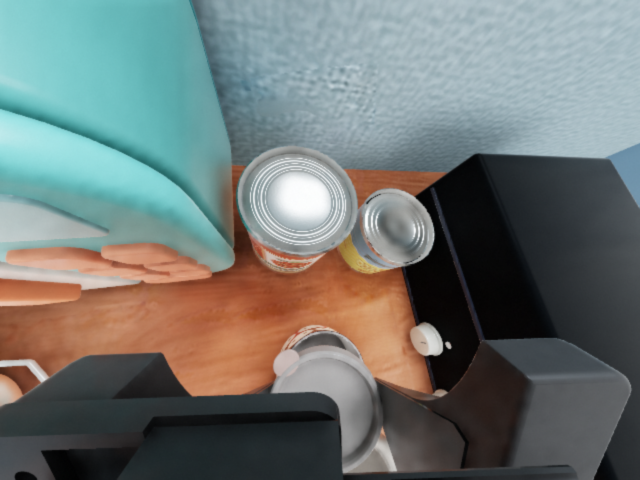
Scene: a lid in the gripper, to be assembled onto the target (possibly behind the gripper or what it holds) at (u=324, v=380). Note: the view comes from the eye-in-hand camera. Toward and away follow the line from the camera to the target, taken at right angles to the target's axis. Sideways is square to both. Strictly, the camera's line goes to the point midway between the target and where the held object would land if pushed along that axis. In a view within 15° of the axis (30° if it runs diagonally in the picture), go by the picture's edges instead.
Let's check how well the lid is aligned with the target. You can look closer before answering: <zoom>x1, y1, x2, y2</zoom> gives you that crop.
<zoom>190, 260, 410, 480</zoom>
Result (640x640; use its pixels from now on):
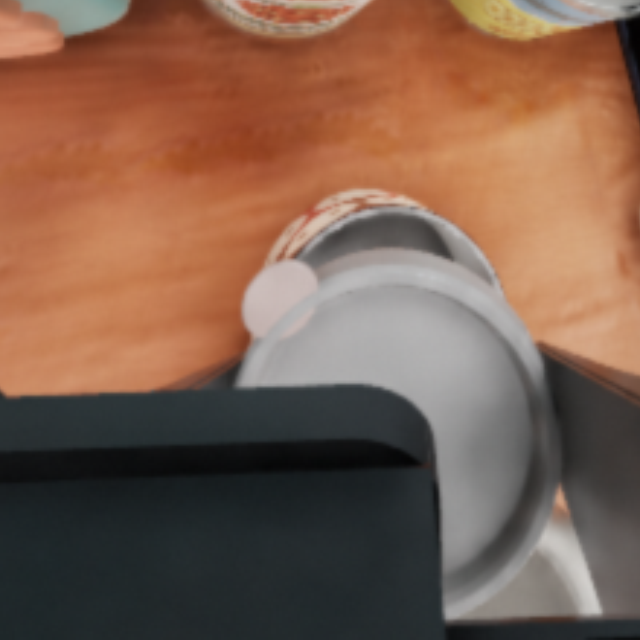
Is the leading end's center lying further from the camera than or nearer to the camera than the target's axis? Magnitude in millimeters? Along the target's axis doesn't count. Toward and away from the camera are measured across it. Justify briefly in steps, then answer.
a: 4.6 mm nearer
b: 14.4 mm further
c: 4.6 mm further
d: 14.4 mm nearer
Leading end at x=392, y=410, target at x=390, y=350
Gap along the axis ≈ 11.0 mm
Pushed straight on, it lands at x=380, y=387
Its miss has a component of 21.2 px further from the camera
Scale that way ≈ 4.6 px/mm
Offset = 21.2 / 4.6 = 4.6 mm
Answer: c
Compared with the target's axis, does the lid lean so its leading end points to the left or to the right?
right
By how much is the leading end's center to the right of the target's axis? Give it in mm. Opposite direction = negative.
-5.9
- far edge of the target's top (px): x=464, y=478
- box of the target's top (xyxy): [253, 204, 513, 516]
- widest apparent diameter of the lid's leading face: 338 px
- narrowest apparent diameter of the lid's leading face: 313 px
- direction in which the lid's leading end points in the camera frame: [0.01, 0.09, 1.00]
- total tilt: 18°
